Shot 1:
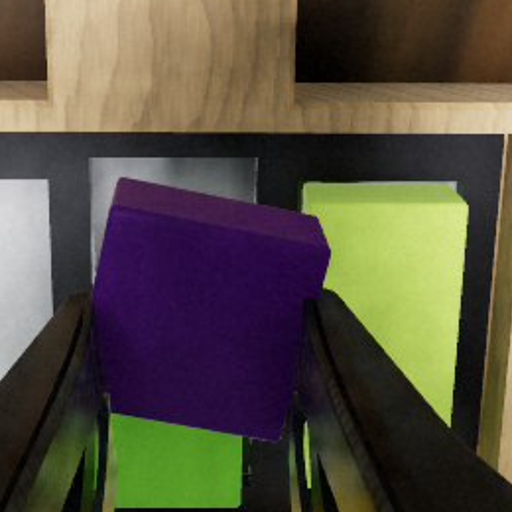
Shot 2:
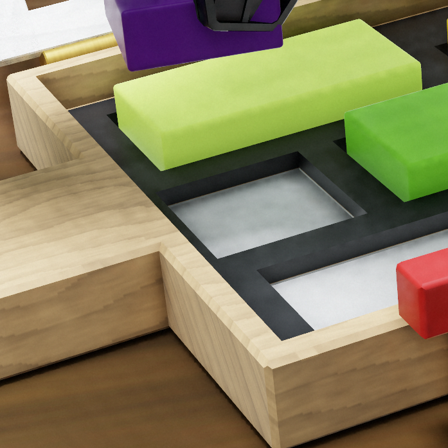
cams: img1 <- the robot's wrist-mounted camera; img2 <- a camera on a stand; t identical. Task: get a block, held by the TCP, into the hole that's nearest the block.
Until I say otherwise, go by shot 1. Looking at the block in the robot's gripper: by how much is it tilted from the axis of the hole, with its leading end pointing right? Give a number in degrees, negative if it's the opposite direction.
-1

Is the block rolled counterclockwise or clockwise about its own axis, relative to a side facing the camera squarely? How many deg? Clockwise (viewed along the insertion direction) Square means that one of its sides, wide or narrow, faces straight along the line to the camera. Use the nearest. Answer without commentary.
13 degrees clockwise

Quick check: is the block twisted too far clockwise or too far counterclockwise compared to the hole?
clockwise

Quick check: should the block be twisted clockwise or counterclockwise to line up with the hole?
counterclockwise

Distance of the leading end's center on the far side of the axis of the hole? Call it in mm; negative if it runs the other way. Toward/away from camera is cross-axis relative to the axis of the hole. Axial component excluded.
-7.6

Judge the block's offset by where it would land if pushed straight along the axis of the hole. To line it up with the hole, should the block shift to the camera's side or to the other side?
the other side

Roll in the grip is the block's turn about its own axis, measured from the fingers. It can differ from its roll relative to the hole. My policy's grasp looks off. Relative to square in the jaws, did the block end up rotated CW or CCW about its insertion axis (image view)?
CW
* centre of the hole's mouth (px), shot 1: (173, 236)
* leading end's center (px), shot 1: (197, 287)
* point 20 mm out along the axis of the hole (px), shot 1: (168, 288)
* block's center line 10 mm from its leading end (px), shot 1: (198, 326)
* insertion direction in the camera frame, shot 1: [-0.02, -0.21, 0.98]
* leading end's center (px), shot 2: (192, 32)
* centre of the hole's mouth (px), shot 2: (259, 202)
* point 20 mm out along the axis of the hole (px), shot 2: (249, 104)
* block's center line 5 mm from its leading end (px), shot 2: (189, 6)
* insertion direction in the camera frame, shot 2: [0.10, 0.87, 0.48]
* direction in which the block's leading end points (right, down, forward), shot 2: [0.09, 0.88, 0.46]
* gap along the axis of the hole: 34.4 mm
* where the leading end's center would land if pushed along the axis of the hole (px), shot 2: (212, 203)
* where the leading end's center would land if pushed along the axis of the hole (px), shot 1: (199, 197)

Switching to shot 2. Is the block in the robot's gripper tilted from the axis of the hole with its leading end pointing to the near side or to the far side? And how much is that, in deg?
1 degree to the near side

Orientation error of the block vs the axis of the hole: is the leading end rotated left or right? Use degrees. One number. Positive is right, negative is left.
-1

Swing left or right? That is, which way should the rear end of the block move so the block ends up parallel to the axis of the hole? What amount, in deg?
1 degree left
